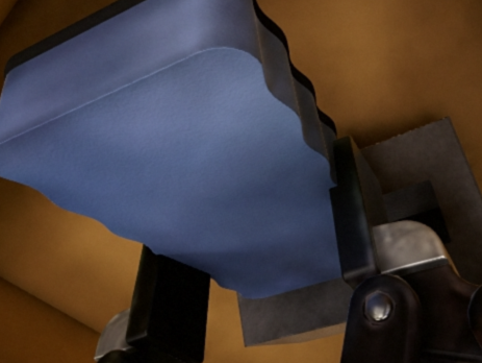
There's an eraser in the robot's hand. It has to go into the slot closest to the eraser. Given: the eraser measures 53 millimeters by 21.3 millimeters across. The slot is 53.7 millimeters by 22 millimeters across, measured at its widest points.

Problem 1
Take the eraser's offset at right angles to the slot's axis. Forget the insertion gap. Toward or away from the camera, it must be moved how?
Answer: Toward the camera
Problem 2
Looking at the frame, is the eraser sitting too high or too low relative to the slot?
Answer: Too low
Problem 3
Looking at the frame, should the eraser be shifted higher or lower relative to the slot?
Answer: Higher
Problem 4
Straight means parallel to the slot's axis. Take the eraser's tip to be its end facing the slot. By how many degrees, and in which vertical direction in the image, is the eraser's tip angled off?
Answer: 9° down
